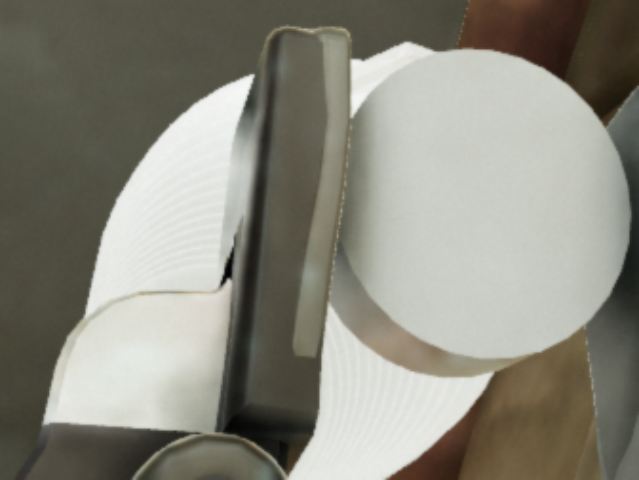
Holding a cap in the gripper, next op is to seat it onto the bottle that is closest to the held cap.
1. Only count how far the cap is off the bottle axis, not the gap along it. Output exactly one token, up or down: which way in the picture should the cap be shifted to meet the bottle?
up

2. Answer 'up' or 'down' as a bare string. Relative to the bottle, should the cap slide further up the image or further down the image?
up

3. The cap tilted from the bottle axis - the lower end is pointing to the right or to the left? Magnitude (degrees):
0°
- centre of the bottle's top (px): [421, 148]
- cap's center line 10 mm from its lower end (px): [481, 200]
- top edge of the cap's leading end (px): [455, 90]
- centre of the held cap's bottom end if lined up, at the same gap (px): [428, 140]
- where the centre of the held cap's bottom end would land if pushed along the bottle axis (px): [443, 233]
